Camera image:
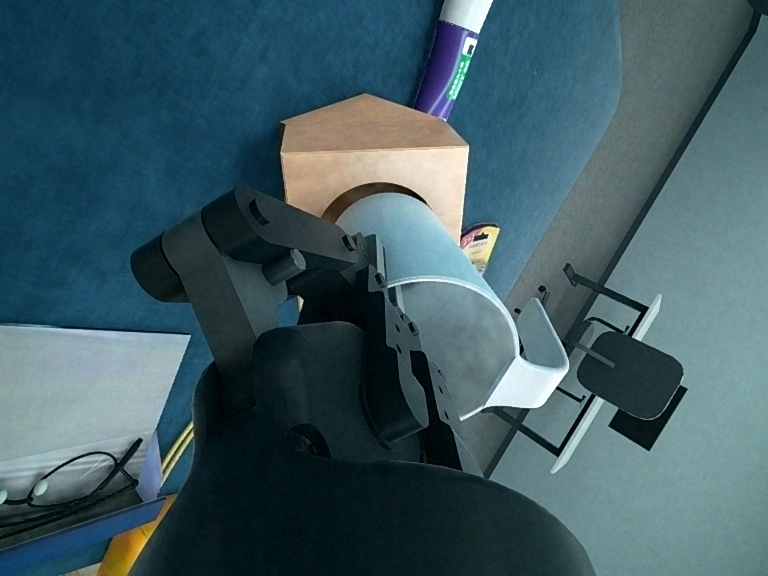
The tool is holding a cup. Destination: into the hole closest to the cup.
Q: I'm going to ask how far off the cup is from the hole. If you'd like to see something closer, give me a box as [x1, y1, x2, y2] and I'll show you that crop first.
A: [290, 70, 560, 340]
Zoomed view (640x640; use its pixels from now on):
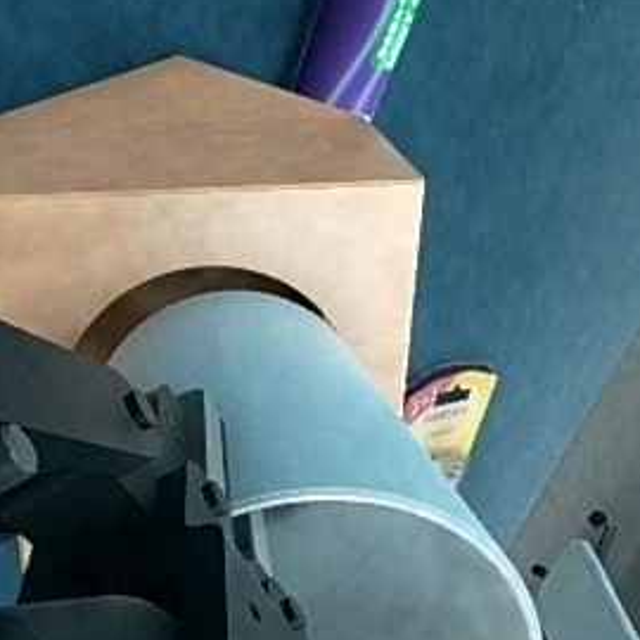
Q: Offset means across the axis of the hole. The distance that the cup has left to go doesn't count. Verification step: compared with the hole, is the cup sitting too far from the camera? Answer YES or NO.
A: YES
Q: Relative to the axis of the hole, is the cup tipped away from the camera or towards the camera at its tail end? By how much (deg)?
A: towards, 0.5 degrees
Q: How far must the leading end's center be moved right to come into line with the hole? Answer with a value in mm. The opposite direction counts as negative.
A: -4
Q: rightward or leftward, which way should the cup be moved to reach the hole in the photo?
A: leftward
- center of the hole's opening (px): (208, 407)
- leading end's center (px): (228, 416)
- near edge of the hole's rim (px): (171, 271)
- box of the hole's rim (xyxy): [60, 266, 353, 530]
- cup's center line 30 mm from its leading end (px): (244, 479)
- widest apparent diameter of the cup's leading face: 268 px
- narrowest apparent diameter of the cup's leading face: 237 px
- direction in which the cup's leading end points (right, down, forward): [-0.12, -0.53, 0.84]
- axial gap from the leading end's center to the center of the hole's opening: 1 mm
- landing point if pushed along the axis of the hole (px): (228, 415)
